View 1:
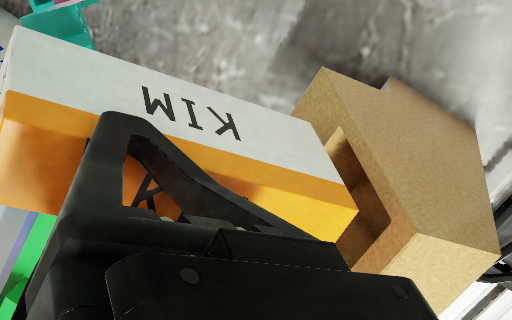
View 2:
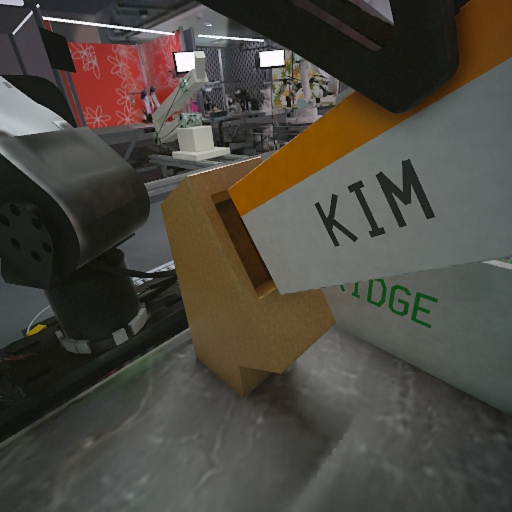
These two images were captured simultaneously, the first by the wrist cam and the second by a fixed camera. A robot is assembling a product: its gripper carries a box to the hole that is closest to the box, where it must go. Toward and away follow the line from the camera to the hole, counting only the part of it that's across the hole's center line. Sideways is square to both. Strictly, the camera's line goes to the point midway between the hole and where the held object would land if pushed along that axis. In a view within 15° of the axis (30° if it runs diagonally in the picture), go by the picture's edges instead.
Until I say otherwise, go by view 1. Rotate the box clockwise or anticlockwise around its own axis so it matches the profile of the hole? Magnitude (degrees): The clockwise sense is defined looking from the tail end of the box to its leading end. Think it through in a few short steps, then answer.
Across its leading end, its midline runs from [295, 218] to [333, 162]
Matched to the hole, that would run from [294, 217] to [334, 163]
So it's rolled about 2° anticlockwise
Answer: 2 degrees clockwise
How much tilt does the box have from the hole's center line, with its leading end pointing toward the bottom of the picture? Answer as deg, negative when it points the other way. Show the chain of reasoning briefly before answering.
Leading end at [313, 191]
50 mm back along its center line: [201, 160]
If it were straight, that would be at [202, 159]
The difference has a component of 1.8 px toward the bottom of the picture
At about 2.79 px/mm, that's 1.8 / 2.79 = 0.6 mm
Its tail end leans asin(0.6 / 50) = 1° that way, so its leading end points toward the top of the picture
Answer: -1
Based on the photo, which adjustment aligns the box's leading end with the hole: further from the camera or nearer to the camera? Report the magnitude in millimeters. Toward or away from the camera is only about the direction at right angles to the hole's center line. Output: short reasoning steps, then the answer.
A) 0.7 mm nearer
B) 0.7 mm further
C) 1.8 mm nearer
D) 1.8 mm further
View 1: leading end at [313, 191], hole at [341, 197]
View 2: leading end at [274, 232], hole at [257, 237]
Let g be the gap along the axis, d the offset away from view 1's camera, and s the offset downward in view 1
s ≈ 0.5 mm
In view 1 it looks 10.9 mm out along the axis: 0.8 g + 0.6 d = 10.9
In view 2 it looks 1.2 mm across the axis (down is positive): 0.81 d - 0.58 s = 1.2
Solving: g = 12.2 mm, d = 1.8 mm
Answer: C
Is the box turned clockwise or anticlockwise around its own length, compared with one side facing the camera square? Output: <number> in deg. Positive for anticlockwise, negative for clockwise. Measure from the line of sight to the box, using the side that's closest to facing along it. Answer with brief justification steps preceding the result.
Across its leading end, its midline runs from [295, 218] to [333, 162]
Square to the camera, that would run from [304, 227] to [323, 154]
So it's rolled about 32° clockwise
Answer: -32
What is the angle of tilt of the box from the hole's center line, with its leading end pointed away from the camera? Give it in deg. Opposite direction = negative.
0
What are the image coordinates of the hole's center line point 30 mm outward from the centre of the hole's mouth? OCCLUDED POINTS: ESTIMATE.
[279, 179]
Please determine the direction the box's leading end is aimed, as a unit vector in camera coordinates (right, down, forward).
[0.85, 0.24, 0.46]
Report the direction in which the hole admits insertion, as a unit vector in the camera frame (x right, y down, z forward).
[0.85, 0.25, 0.47]
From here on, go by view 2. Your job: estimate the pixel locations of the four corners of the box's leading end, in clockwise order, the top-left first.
[226, 190], [268, 173], [315, 268], [280, 295]
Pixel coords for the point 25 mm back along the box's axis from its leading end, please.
[309, 216]
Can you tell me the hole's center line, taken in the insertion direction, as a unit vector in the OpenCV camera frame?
[-0.56, 0.20, 0.81]
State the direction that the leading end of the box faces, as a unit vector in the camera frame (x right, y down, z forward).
[-0.57, 0.21, 0.80]
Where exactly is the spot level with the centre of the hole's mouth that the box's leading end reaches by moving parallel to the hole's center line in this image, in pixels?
[260, 238]
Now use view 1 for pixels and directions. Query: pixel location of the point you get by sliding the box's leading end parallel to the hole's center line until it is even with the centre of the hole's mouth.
[338, 197]
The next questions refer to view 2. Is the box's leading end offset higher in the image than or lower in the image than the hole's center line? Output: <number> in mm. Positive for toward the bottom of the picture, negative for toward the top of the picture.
1.2
